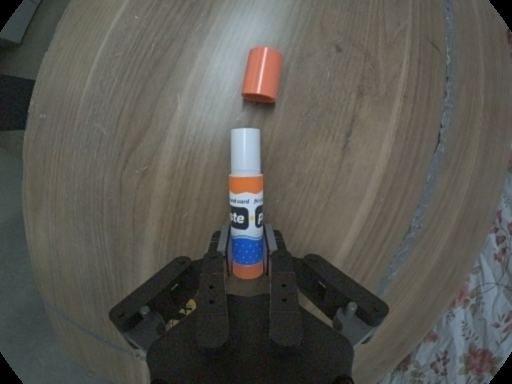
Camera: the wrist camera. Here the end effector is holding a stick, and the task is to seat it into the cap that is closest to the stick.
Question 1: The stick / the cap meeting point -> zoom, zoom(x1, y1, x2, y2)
zoom(160, 60, 350, 250)
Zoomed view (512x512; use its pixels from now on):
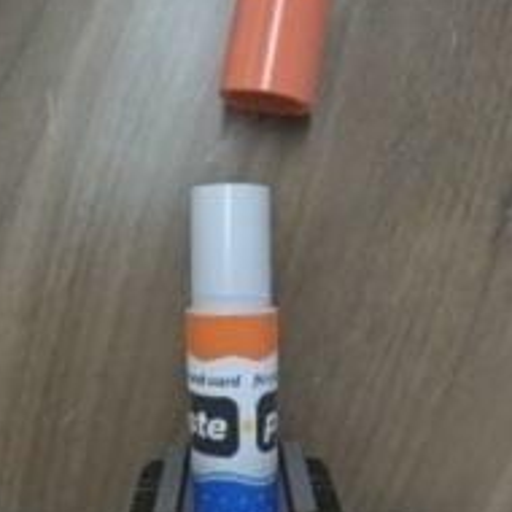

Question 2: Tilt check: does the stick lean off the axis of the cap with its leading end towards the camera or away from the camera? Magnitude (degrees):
Away, 4 deg

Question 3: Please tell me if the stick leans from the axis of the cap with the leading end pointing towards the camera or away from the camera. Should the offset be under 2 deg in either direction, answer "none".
Away

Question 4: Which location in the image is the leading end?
[230, 189]

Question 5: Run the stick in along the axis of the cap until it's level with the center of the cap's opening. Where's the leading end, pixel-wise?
[245, 99]

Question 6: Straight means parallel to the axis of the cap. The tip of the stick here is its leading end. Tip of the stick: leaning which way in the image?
Left

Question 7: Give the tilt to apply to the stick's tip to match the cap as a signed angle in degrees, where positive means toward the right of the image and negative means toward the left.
+10°

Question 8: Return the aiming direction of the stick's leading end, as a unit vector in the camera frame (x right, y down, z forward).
[-0.01, -0.99, -0.17]

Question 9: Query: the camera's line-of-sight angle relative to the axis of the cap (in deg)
77 deg

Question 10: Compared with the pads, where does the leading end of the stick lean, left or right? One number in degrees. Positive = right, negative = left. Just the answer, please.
0

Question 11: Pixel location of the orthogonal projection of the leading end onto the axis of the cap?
[250, 192]

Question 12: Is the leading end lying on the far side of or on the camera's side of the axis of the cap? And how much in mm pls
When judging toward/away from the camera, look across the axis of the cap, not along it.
Unclear from this view: probably between 4.0 mm to the camera's side and 10.0 mm to the far side. A closer look or another angle would help.

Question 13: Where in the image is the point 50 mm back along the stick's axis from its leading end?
[232, 378]

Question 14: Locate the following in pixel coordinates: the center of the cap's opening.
[265, 102]

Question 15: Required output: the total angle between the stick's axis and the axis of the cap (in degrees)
10 deg
